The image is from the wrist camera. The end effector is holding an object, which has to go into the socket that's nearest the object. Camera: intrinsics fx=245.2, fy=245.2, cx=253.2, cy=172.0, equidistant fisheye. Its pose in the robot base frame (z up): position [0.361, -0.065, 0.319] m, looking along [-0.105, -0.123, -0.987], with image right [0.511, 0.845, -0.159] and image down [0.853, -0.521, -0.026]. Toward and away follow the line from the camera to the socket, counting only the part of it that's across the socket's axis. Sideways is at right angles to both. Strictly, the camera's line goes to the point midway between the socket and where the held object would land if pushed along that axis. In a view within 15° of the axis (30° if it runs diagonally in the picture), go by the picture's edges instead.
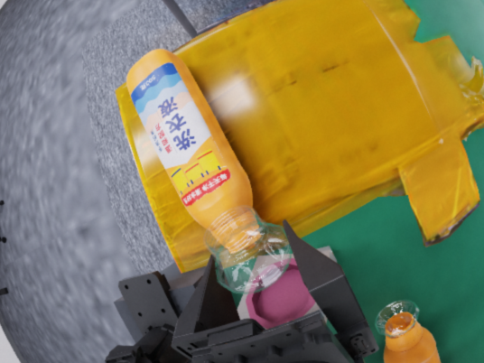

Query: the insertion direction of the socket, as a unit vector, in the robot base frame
[0.85, 0.00, -0.52]

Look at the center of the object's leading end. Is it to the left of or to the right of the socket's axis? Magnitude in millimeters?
right, 3.9 mm

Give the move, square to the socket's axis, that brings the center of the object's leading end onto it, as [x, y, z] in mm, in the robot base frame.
[-6.0, -9.3, -9.8]

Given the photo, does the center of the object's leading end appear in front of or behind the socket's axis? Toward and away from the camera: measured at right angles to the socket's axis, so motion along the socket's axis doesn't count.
in front

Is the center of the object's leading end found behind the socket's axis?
no

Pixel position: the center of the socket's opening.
(280, 291)

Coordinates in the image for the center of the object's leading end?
(256, 261)

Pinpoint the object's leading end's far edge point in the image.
(240, 245)

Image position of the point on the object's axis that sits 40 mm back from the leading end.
(230, 228)

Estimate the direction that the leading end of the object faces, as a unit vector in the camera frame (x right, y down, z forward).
[0.47, 0.78, 0.41]

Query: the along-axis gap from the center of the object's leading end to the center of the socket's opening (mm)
65.1 mm

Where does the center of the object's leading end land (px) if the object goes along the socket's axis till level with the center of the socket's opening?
(291, 296)

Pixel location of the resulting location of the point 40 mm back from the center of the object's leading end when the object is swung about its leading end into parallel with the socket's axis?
(227, 230)
